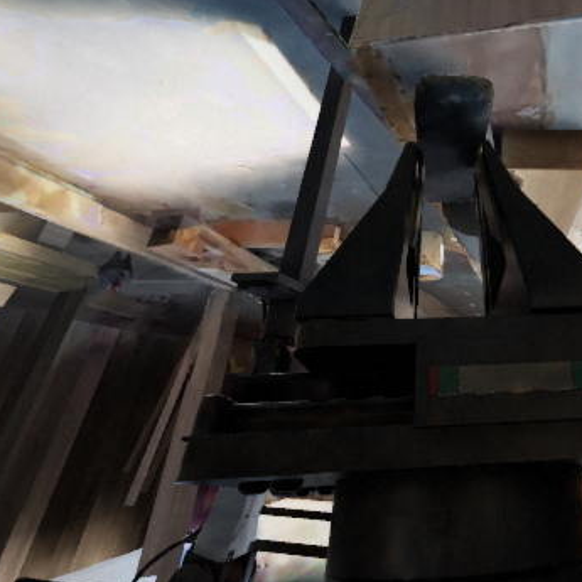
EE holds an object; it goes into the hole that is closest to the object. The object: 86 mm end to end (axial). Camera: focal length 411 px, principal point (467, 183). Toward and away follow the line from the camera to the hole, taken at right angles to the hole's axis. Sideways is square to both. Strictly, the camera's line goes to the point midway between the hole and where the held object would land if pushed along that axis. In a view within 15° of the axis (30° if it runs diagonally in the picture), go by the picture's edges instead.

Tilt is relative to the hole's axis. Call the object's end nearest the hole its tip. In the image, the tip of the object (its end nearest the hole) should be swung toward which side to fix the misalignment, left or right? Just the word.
right
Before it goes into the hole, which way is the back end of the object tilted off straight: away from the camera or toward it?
The back end is tilted 8° toward the camera.
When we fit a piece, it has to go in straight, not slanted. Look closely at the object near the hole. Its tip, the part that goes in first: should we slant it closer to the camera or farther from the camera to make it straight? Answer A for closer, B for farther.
A
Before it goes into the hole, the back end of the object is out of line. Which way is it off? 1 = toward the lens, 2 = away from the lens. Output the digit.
1
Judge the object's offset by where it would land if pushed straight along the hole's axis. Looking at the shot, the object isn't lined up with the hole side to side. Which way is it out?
Left
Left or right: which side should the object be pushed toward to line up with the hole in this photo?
right
